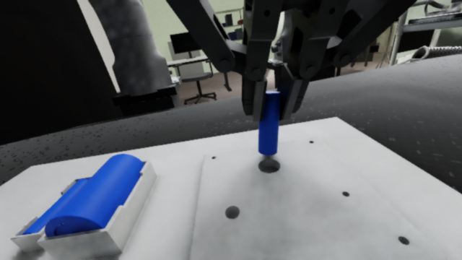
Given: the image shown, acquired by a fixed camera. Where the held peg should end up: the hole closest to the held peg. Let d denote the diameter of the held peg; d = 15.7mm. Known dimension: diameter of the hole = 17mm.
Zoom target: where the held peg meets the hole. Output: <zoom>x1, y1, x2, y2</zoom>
<zoom>190, 90, 320, 220</zoom>
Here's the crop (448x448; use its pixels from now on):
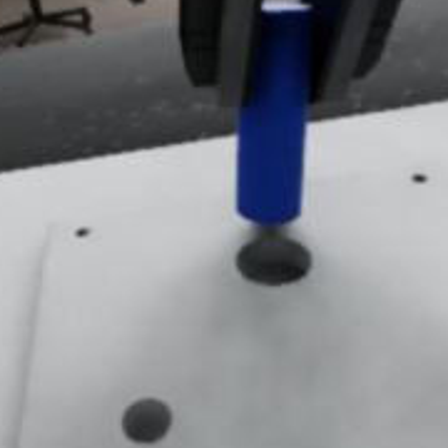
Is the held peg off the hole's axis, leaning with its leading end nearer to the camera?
yes
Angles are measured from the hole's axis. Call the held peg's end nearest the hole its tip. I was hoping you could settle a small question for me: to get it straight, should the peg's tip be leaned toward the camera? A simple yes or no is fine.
No
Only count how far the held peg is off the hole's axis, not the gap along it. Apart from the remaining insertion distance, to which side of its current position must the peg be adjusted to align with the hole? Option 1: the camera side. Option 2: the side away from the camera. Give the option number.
1
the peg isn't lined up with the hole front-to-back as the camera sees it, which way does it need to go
forward, toward the camera
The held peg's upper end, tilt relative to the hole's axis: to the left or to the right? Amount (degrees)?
right, 6°
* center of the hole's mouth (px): [273, 259]
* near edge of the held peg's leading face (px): [269, 225]
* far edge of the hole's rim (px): [271, 237]
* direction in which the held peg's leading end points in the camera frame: [0.03, 0.95, 0.30]
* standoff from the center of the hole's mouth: 5.7 mm
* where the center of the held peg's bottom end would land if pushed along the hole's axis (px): [269, 230]
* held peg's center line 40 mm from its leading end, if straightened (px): [257, 56]
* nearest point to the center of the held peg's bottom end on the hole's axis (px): [271, 239]
